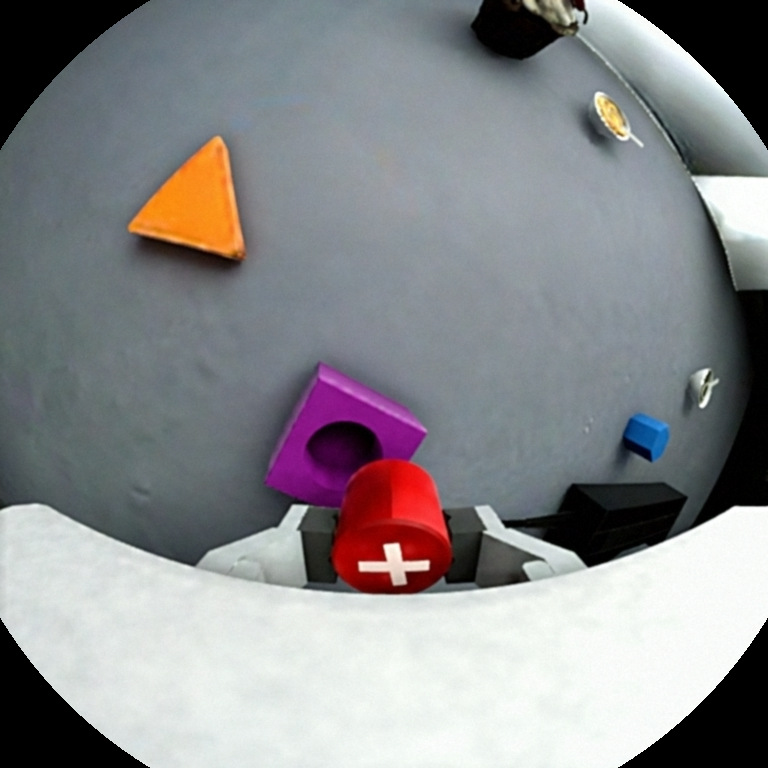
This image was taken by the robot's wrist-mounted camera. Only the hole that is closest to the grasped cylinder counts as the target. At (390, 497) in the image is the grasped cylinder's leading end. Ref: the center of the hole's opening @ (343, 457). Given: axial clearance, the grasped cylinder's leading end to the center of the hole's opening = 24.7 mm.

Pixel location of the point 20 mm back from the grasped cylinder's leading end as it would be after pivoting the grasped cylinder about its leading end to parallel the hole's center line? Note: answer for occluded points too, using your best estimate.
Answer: (406, 536)
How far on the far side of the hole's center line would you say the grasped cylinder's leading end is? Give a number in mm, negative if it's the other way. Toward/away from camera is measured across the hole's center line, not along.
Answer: 6.3
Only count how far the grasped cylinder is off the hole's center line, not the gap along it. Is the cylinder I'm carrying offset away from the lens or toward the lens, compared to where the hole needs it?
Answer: It's offset away from the lens.
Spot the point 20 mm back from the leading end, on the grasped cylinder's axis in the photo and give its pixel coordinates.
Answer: (391, 537)
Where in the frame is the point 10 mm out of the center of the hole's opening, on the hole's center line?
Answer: (345, 470)
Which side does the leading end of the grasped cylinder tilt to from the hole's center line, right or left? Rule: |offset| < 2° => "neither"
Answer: right
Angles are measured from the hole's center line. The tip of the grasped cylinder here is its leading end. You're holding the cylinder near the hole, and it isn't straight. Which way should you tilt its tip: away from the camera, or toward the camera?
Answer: toward
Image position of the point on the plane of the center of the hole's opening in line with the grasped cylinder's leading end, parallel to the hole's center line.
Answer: (377, 462)
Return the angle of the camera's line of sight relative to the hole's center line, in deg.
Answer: 29
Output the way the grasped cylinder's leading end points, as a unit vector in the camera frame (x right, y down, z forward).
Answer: [0.01, -0.25, 0.97]
